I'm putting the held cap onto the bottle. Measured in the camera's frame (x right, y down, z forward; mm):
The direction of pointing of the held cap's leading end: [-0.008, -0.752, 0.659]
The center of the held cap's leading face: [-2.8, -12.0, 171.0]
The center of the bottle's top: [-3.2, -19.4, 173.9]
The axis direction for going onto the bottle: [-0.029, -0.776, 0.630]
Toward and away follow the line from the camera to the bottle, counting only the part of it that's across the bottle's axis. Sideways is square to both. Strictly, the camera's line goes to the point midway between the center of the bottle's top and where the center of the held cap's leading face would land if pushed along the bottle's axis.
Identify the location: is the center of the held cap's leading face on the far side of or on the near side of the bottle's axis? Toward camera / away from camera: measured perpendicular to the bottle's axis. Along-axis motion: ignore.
Far side
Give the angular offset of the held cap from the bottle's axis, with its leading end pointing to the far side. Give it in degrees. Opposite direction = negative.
2
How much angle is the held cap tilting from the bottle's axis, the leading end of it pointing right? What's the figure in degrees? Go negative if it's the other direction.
1
